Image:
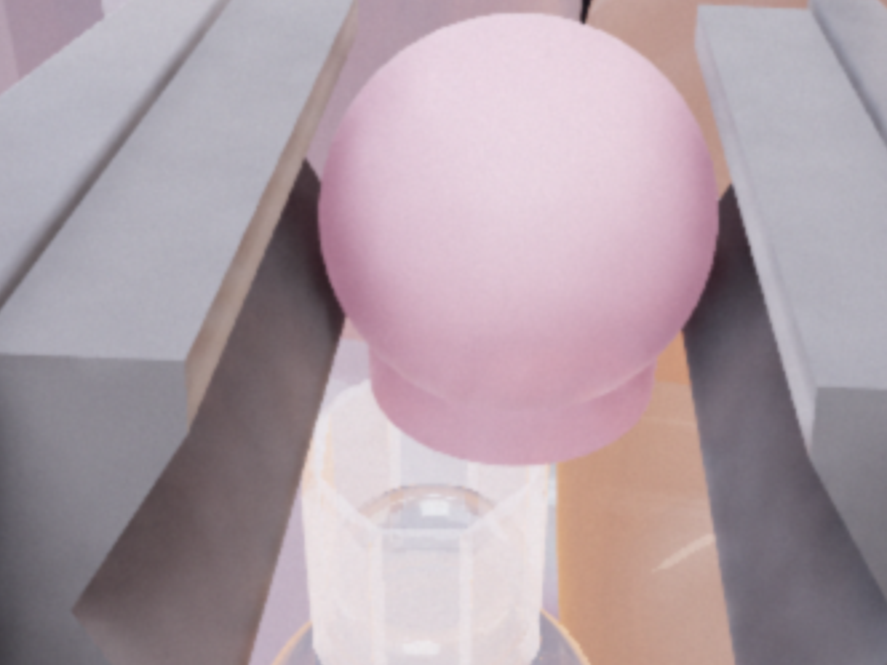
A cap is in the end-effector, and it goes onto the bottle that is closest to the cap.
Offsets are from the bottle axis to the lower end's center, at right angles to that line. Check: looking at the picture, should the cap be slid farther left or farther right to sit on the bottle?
Farther left
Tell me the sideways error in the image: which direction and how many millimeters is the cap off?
Right, 6 mm
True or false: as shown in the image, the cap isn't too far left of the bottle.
True
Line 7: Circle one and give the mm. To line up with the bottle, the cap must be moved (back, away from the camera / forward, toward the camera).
Back, away from the camera, 3 mm
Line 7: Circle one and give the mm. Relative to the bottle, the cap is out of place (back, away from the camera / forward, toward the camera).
Forward, toward the camera, 3 mm
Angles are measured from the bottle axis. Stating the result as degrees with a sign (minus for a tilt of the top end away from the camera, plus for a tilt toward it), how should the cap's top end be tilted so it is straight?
+8°
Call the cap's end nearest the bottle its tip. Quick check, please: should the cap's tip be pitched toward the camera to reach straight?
No
